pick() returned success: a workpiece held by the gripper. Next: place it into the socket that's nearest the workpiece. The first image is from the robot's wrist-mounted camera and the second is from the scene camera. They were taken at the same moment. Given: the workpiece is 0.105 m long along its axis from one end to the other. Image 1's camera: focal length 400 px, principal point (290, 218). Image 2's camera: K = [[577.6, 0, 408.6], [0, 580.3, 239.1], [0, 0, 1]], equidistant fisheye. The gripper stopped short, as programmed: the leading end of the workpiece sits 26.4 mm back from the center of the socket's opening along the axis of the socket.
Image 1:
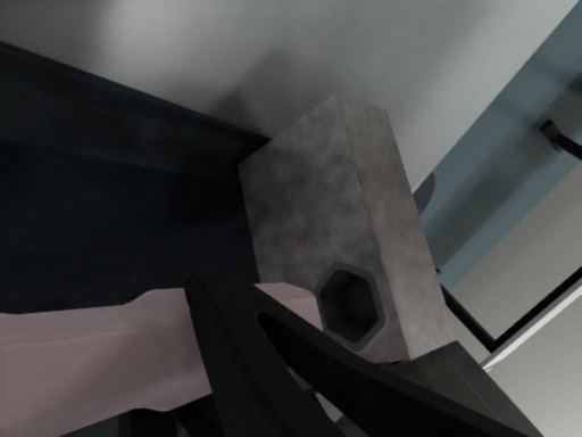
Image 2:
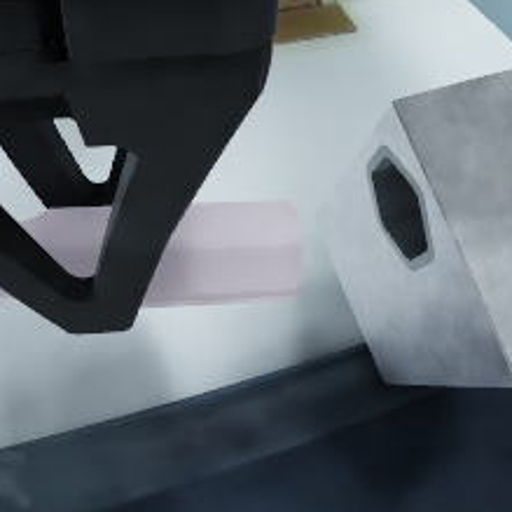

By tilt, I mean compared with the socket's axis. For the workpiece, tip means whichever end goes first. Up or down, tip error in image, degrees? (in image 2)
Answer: Down 18°

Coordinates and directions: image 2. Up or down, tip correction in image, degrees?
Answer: Up 18°

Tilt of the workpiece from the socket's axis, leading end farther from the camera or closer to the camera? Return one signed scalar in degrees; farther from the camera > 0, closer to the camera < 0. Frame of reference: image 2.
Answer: -2

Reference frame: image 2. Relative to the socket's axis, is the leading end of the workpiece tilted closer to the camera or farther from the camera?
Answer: closer
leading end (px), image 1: (291, 318)
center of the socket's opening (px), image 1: (346, 305)
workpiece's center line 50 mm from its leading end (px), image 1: (171, 345)
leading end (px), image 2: (295, 251)
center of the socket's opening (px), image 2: (398, 210)
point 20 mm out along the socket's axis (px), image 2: (320, 239)
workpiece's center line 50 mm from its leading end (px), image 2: (68, 260)
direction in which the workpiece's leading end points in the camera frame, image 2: [0.94, -0.04, 0.35]
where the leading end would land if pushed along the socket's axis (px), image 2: (399, 211)
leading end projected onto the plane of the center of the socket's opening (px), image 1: (346, 307)

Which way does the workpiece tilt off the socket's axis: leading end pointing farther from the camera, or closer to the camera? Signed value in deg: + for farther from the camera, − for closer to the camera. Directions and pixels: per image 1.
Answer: 18

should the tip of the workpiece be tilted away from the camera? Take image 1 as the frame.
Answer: no
